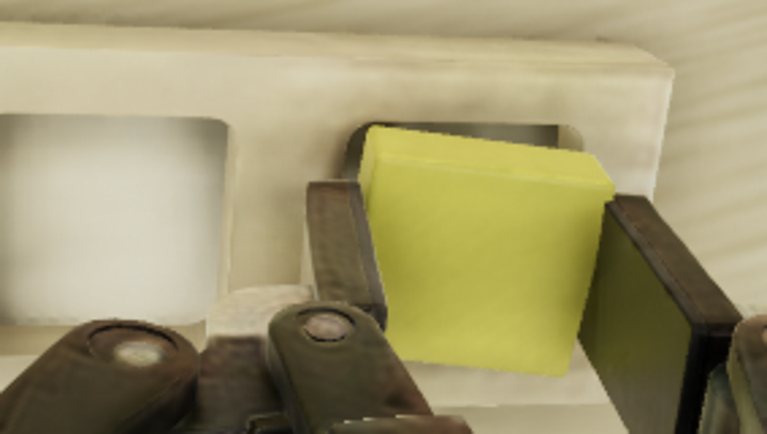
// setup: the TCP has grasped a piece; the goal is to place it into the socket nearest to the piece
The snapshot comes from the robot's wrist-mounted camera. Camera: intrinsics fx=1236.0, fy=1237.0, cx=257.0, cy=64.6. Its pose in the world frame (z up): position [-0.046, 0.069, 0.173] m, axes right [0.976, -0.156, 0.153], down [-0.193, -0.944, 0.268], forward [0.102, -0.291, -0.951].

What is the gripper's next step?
Swing the piece's rear end 7° right and 3° toward the top of the picture, pivoting on its leading end. Turn it 4° counterclockwise, as seen from its rear end. Shift the piece 3.6 mm toward the bottom of the picture. Then slide it straight in.
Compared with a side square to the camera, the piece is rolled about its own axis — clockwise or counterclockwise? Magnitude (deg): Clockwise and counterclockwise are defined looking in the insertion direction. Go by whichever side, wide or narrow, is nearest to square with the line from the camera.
31° clockwise
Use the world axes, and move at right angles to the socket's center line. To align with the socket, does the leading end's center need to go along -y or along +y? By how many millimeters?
3.8 mm -y
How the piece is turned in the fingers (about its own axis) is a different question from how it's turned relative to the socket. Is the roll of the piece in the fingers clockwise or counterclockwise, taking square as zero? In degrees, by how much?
6° clockwise
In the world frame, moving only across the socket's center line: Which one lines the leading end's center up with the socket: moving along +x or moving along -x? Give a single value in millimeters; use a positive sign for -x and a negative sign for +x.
-0.7
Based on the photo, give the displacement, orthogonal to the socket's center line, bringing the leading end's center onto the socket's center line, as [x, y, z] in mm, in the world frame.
[0.7, -3.8, 0.0]
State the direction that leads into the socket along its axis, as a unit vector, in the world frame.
[0.00, 0.00, -1.00]
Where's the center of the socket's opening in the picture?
(455, 240)
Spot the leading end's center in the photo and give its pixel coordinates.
(460, 234)
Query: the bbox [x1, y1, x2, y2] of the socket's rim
[324, 119, 588, 354]
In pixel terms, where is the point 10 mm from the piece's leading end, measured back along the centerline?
(474, 268)
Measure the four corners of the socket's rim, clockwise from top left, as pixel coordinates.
(348, 119), (588, 125), (554, 352), (324, 354)
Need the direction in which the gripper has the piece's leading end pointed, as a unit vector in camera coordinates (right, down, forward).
[-0.03, -0.32, 0.95]
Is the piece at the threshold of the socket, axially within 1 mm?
No
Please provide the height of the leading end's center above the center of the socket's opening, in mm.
5.8
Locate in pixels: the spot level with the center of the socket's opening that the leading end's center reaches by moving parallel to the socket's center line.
(448, 217)
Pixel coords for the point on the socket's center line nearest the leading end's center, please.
(468, 257)
